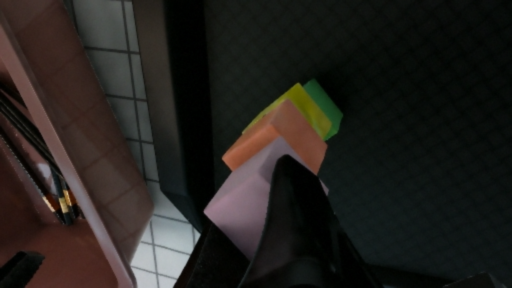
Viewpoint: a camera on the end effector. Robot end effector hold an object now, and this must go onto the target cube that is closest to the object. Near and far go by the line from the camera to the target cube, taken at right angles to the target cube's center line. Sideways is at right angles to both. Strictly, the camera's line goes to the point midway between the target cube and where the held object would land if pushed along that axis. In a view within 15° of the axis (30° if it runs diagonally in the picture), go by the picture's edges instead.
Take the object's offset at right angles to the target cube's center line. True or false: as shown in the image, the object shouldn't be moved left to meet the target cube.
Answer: False
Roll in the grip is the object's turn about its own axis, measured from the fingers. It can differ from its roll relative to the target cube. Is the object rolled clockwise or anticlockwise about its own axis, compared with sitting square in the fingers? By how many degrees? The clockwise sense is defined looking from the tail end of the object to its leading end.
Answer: 0°
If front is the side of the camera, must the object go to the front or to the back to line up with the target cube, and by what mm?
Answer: To the front, 1 mm.
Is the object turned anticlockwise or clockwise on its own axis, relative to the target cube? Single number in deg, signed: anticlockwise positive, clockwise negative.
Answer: 1
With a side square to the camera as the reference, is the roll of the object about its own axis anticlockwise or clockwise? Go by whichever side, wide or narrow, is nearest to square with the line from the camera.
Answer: clockwise
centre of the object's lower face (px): (278, 180)
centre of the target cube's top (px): (267, 168)
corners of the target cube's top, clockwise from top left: (219, 158), (269, 120), (317, 177), (265, 210)
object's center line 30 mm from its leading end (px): (260, 218)
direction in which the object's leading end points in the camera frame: [0.30, -0.42, 0.86]
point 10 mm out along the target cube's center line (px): (260, 178)
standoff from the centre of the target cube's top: 3 mm
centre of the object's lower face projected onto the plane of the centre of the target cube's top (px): (280, 178)
